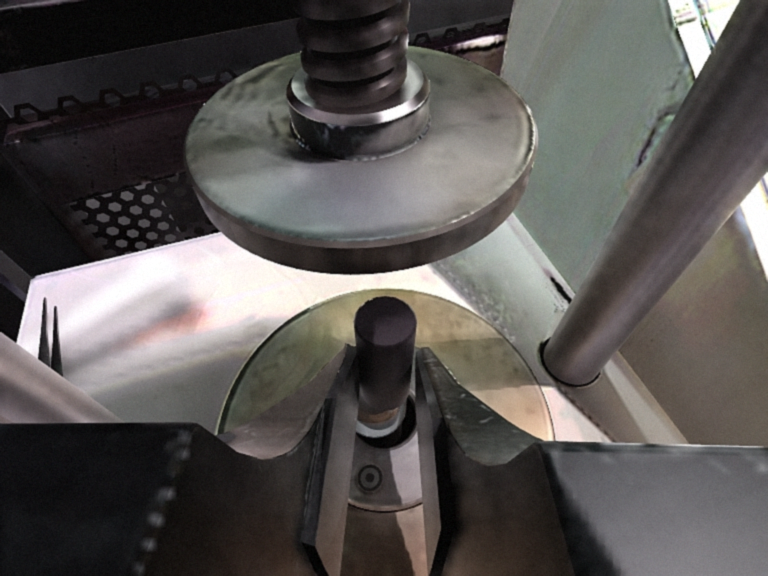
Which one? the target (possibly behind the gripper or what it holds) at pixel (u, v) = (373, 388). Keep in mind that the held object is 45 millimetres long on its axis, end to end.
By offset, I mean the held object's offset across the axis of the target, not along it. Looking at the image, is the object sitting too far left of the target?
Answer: No

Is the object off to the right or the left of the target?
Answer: It's off to the right.

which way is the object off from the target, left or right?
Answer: right
